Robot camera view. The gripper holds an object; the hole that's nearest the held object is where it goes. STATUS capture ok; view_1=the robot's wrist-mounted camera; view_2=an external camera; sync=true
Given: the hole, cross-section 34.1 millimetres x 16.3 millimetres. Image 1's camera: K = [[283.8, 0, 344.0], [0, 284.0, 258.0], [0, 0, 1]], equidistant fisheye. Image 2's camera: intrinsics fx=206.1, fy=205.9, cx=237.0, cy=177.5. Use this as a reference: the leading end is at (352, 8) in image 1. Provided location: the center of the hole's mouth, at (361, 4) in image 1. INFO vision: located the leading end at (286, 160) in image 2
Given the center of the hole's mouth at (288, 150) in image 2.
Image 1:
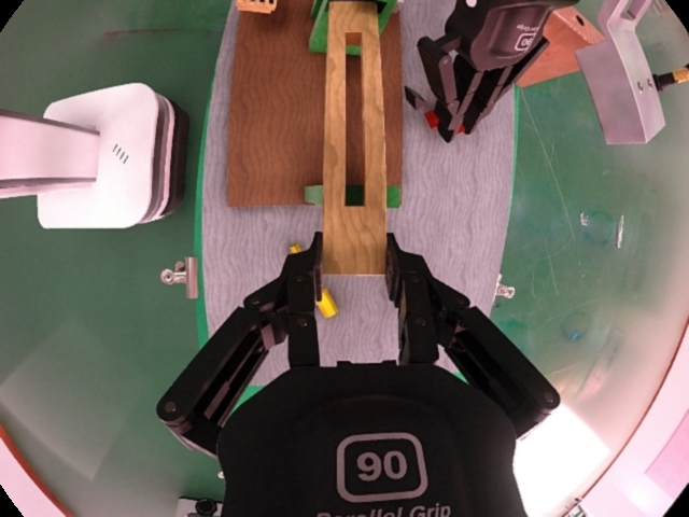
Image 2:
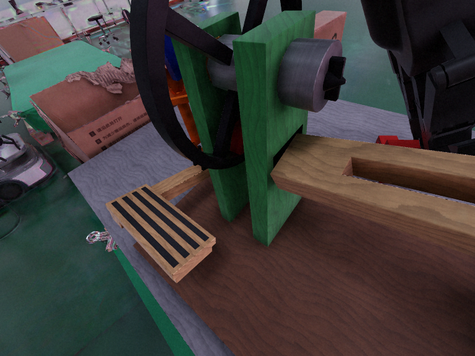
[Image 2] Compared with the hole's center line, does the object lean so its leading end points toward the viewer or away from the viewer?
Away
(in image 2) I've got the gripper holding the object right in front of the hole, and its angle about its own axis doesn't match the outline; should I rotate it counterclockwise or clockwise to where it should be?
Rotate it 12° clockwise.
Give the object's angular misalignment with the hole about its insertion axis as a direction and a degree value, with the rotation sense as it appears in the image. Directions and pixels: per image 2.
anticlockwise 12 deg
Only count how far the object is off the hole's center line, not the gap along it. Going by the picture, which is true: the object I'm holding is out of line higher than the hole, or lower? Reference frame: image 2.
lower
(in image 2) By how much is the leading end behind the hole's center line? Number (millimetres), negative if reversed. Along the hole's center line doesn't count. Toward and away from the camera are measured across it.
-1.6
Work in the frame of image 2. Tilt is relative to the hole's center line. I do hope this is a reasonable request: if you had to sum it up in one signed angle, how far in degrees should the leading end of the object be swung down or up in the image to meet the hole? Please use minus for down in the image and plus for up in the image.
+7°
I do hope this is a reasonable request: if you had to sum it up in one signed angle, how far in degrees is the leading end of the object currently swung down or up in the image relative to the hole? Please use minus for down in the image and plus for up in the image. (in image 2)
-7°
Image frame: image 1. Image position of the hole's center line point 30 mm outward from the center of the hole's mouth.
(361, 34)
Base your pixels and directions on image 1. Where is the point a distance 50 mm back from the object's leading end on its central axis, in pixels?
(353, 52)
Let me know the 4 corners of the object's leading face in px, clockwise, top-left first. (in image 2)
(296, 132), (302, 149), (277, 188), (268, 173)
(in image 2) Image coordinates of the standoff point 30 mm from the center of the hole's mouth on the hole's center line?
(336, 167)
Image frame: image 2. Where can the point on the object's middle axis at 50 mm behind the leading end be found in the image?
(377, 181)
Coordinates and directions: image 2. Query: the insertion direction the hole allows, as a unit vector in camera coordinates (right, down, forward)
[-0.77, -0.39, 0.50]
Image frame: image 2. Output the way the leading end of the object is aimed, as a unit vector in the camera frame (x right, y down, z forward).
[-0.70, -0.26, 0.66]
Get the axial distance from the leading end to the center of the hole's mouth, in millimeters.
2.1 mm
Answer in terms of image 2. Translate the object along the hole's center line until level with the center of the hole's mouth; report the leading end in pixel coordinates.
(284, 159)
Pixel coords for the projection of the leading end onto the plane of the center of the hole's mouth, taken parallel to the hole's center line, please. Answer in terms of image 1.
(352, 6)
